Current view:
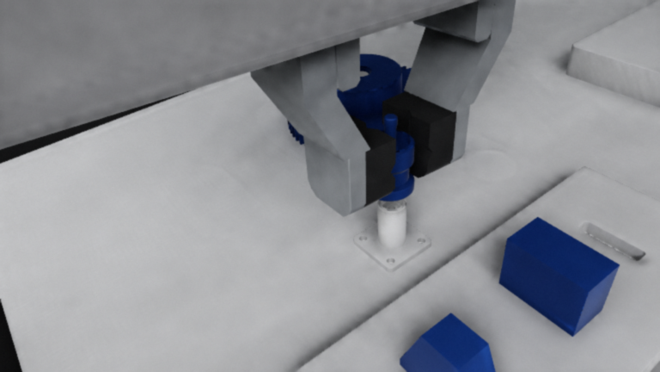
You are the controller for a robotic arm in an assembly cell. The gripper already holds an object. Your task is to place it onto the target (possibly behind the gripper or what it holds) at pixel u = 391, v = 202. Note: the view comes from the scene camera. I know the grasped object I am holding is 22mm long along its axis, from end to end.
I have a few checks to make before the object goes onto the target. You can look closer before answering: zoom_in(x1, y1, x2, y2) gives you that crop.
zoom_in(280, 110, 440, 270)
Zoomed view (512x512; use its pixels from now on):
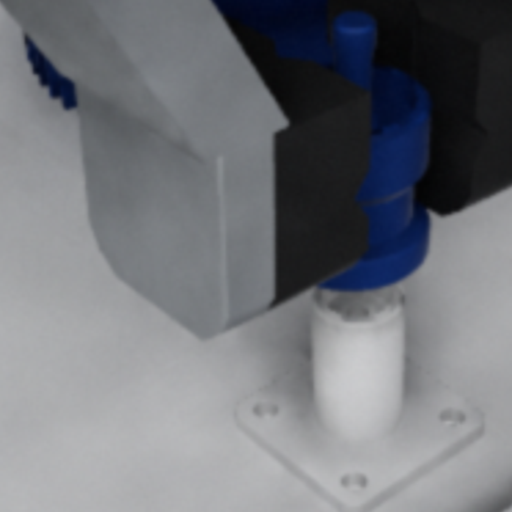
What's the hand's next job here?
Swing the object's top 3.2° to the near side, pivoting on its lower end. Shift the object 0.8 mm right and 2.4 mm to the far side. Then guide it straight on.
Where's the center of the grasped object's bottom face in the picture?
[348, 246]
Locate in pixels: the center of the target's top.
[357, 294]
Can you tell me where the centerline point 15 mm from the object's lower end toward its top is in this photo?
[352, 93]
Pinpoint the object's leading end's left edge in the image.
[267, 245]
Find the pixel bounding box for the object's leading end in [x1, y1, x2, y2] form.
[268, 201, 429, 294]
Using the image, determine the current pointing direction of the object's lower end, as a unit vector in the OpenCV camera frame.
[0.04, 0.81, 0.58]
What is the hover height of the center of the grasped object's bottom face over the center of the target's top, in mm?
7.4 mm
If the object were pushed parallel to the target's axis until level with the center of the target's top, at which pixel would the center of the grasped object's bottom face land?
[348, 312]
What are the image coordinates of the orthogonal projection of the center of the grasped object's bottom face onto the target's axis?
[356, 228]
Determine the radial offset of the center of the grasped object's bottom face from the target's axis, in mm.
2.5 mm
